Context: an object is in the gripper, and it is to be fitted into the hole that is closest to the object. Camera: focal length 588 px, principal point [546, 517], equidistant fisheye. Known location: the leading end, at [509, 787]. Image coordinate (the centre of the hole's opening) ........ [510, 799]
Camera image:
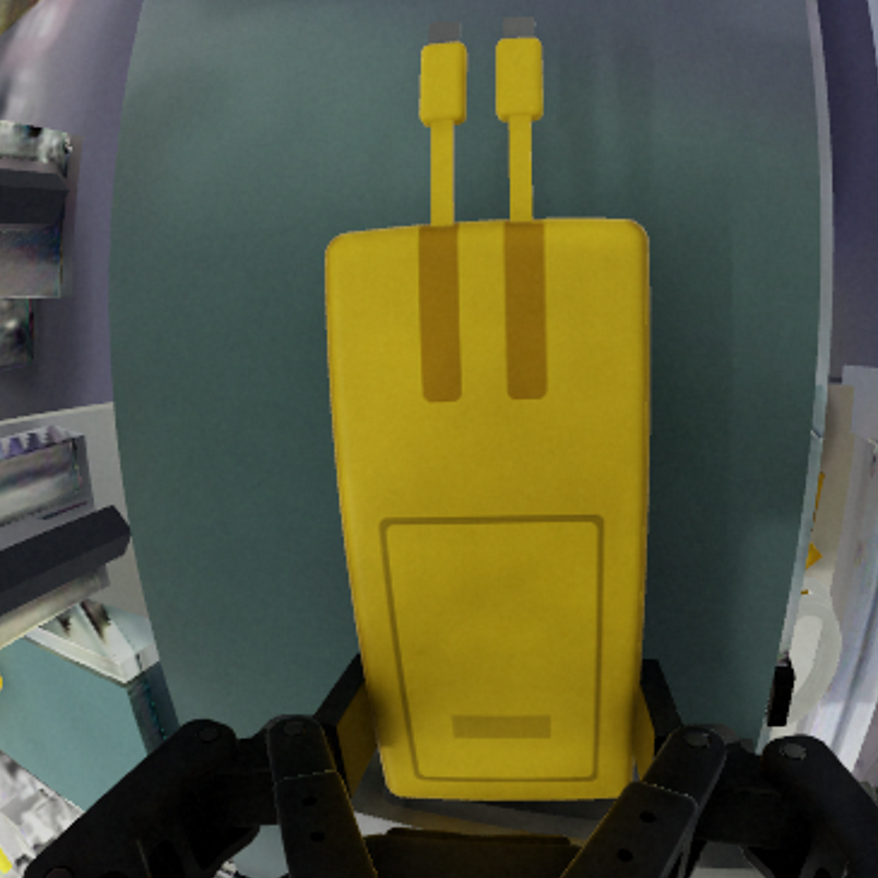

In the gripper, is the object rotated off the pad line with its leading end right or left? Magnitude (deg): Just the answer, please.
Right, 1 deg

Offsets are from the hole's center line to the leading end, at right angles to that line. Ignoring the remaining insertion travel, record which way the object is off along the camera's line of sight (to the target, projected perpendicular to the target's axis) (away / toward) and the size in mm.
Away, 3.7 mm

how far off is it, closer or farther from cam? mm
farther, 3.7 mm

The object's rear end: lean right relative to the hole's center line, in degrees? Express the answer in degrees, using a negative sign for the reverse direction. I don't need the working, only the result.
-1

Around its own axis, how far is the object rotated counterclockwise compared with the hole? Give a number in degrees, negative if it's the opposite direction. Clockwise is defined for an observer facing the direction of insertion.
12
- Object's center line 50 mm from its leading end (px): [499, 632]
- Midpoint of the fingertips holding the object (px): [507, 679]
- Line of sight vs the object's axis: 48 deg
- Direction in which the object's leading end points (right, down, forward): [0.02, 0.96, 0.28]
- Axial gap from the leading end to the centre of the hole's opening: 1.4 mm
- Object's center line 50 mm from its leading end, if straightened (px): [501, 632]
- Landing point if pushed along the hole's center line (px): [509, 790]
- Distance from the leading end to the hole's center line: 3.7 mm
